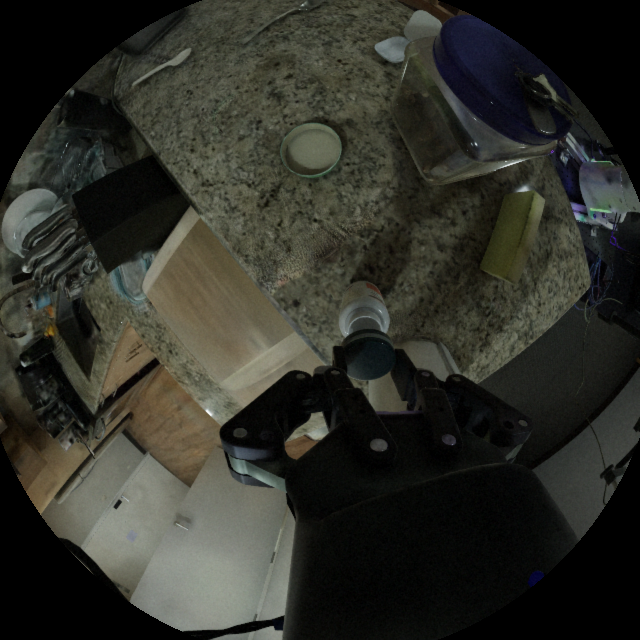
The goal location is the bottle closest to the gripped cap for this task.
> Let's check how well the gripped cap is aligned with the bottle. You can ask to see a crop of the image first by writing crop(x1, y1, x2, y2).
crop(280, 270, 410, 400)
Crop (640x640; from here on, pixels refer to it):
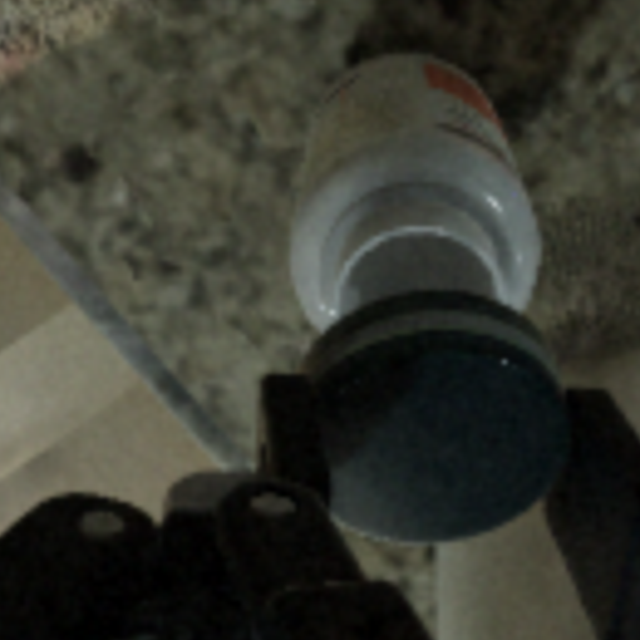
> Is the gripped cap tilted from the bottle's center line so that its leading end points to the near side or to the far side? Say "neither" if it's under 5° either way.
near side
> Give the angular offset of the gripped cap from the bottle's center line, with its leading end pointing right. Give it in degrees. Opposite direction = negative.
-1
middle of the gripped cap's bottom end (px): (427,394)
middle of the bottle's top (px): (419,307)
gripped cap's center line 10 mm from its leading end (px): (432,441)
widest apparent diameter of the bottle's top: 175 px
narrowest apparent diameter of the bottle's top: 158 px
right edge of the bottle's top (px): (506,300)
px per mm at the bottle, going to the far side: 5.0
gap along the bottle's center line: 38.1 mm
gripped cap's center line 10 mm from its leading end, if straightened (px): (429,428)
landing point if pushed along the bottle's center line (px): (418,291)
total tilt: 14°
